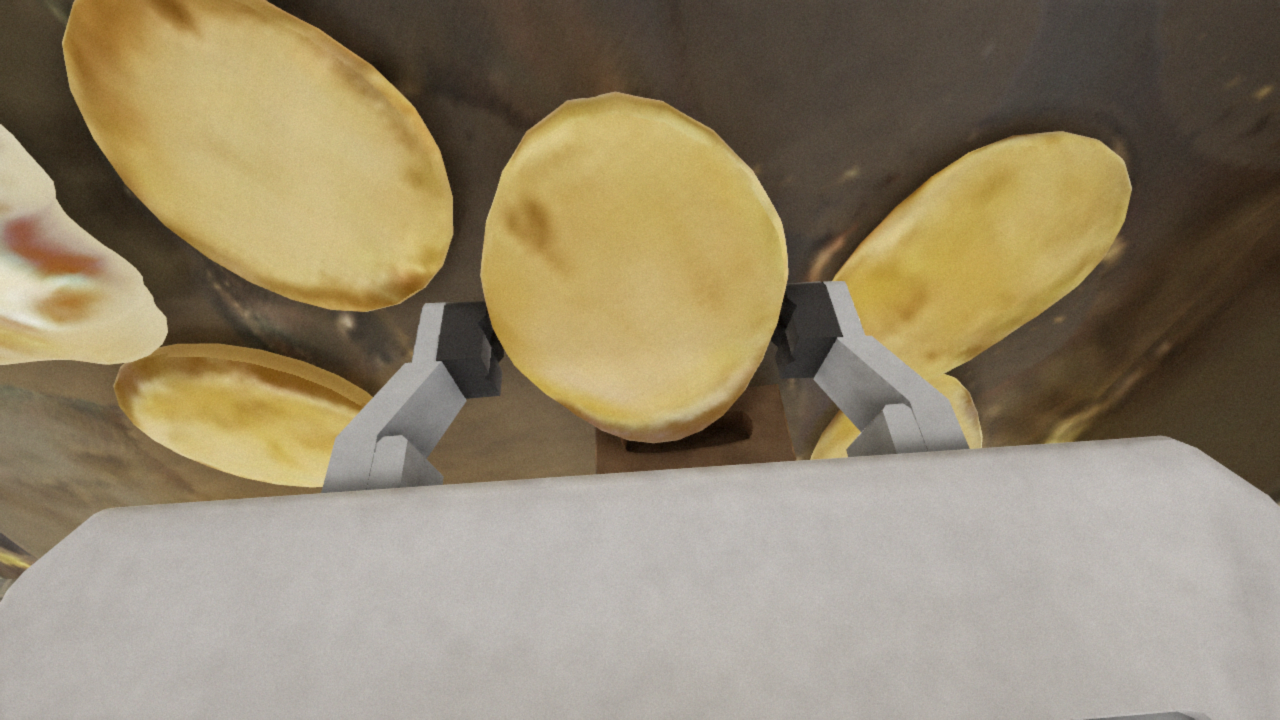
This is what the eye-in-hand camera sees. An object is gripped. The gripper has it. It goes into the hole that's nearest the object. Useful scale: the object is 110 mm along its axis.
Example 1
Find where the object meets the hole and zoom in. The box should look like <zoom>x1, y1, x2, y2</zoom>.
<zoom>380, 0, 980, 600</zoom>
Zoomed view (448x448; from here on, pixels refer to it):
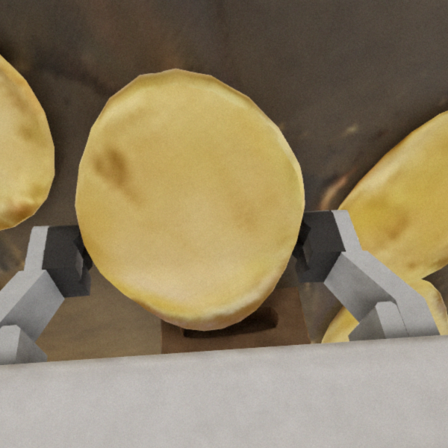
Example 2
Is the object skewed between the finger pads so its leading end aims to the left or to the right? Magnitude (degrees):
right, 7 degrees
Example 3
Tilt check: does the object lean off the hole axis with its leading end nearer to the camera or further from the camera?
nearer
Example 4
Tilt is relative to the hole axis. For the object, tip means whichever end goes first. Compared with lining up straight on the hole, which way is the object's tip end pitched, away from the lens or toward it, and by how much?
Toward the lens, 5°
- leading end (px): x=212, y=324
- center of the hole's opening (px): x=228, y=322
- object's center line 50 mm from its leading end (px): x=199, y=251
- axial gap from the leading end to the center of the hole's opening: 1.3 mm
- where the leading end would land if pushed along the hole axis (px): x=212, y=325
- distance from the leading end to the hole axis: 7.1 mm
